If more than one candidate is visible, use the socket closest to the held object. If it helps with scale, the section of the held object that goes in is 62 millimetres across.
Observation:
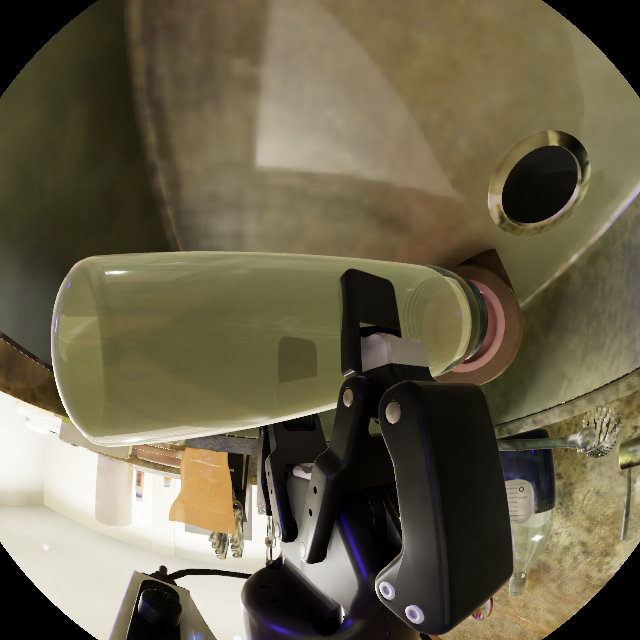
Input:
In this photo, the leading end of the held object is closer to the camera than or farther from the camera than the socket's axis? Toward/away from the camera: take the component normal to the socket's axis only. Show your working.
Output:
Leading end at (449,318), socket at (460,325)
Gap along the axis ≈ 36.9 mm
Pushed straight in, it lands at (467,323)
Its miss has a component of 6.0 px closer to the camera
Scale that way ≈ 1.09 px/mm
Offset = 6.0 / 1.09 = 5.5 mm
So: Closer
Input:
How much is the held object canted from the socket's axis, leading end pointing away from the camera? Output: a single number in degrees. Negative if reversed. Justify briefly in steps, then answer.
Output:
Leading end at (449,318)
50 mm back along its center line: (403,323)
If it were straight, that would be at (413,307)
The difference has a component of 6.4 px farther from the camera
At about 1.47 px/mm, that's 6.4 / 1.47 = 4.4 mm
Its back end leans asin(4.4 / 50) = 5° that way, so its leading end points closer to the camera
So: -5
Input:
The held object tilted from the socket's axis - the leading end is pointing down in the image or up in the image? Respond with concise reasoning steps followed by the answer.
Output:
Leading end at (449,318)
50 mm back along its center line: (403,323)
If it were straight, that would be at (413,307)
The difference has a component of 18.0 px down in the image
At about 1.79 px/mm, that's 18.0 / 1.79 = 10.1 mm
Its back end leans asin(10.1 / 50) = 12° that way, so its leading end points up in the image
So: Up
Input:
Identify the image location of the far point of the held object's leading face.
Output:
(416,308)
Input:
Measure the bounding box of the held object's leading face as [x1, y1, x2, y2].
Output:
[416, 273, 488, 362]
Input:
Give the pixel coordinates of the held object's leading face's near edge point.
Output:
(487,330)
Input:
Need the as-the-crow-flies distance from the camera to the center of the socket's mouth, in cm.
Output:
23.0 cm
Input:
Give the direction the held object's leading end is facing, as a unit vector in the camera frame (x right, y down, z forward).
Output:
[0.86, -0.06, 0.50]
